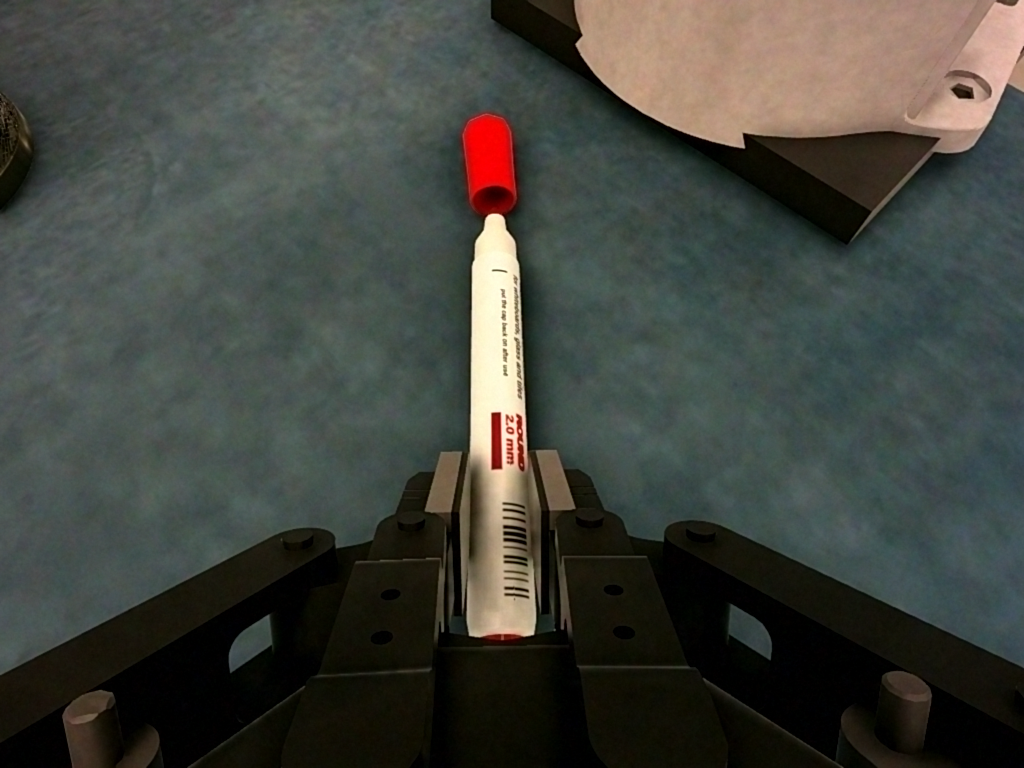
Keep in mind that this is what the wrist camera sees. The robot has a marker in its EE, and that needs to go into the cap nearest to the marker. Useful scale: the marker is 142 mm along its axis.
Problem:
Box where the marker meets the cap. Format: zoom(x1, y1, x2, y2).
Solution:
zoom(450, 160, 580, 290)
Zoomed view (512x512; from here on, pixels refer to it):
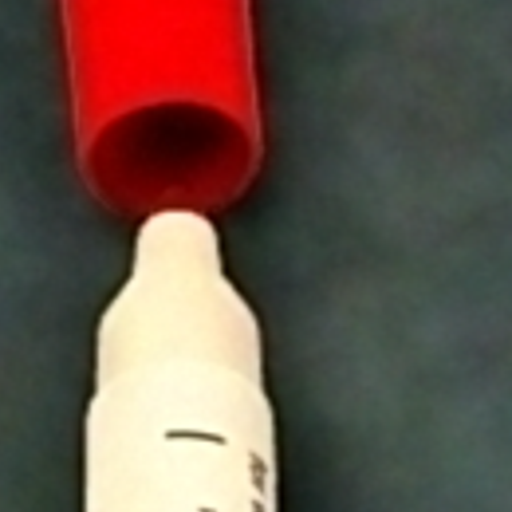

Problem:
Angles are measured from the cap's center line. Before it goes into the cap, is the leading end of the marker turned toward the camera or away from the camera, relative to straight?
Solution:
away

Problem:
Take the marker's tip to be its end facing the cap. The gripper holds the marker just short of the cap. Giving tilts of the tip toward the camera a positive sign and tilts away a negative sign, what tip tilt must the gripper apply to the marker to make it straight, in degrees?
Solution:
+5°

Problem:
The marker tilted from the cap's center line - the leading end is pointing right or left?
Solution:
Right
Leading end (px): (176, 190)
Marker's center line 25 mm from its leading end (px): (179, 411)
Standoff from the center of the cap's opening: 4 mm
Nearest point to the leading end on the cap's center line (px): (174, 192)
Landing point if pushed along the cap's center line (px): (173, 158)
